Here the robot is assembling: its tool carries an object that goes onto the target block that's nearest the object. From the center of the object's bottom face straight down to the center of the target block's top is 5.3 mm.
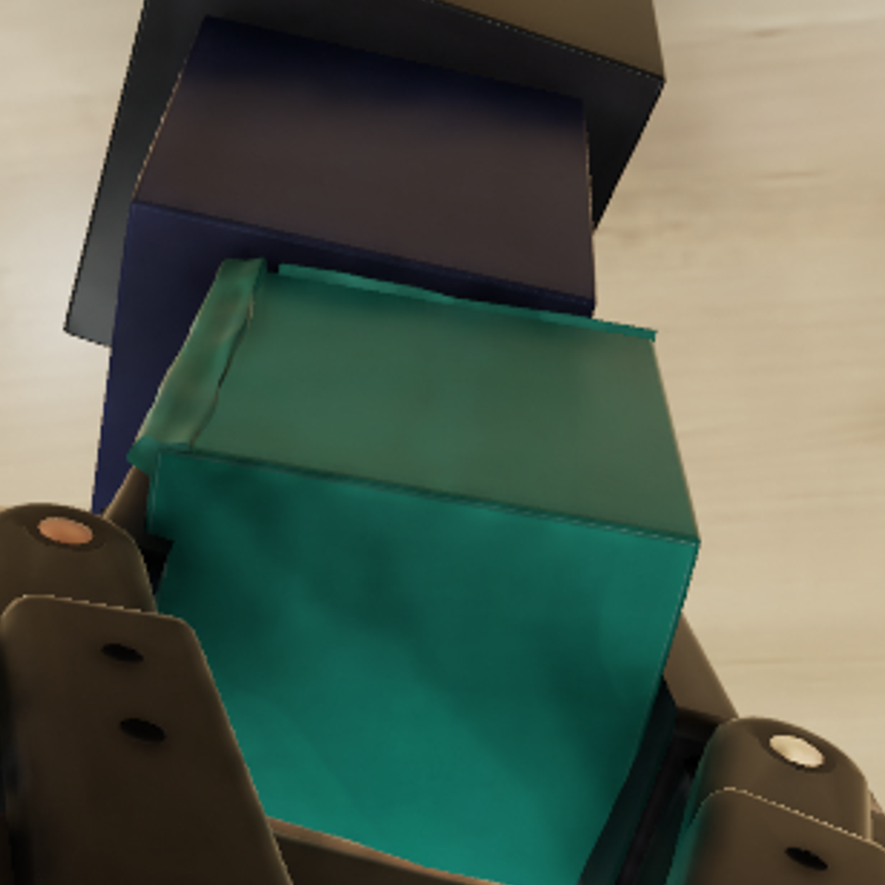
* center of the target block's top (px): x=320, y=439
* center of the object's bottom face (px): x=402, y=481
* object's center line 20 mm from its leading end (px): x=392, y=570
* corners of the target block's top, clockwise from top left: x=126, y=198, x=602, y=302, x=482, y=641, x=81, y=556
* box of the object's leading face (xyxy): [177, 249, 658, 688]
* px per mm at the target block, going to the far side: 7.1
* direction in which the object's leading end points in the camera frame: [0.09, -0.45, 0.89]
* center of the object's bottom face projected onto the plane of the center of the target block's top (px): x=405, y=452
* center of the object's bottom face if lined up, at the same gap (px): x=316, y=468

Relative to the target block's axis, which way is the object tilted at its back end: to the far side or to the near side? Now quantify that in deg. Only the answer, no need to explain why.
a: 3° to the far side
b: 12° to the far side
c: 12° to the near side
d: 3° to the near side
c

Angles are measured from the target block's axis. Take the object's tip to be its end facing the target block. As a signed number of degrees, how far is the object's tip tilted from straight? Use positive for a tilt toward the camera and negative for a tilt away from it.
-12°

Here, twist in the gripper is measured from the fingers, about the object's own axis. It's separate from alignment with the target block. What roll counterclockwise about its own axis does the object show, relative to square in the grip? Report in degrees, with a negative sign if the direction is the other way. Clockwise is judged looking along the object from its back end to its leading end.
7

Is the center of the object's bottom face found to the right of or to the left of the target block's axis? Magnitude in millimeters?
9.6 mm right

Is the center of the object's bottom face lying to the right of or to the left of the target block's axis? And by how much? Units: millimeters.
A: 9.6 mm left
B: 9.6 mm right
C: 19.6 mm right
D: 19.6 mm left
B

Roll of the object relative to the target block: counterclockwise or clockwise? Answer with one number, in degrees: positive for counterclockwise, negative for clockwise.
3

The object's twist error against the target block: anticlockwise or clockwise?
The twist error is anticlockwise.
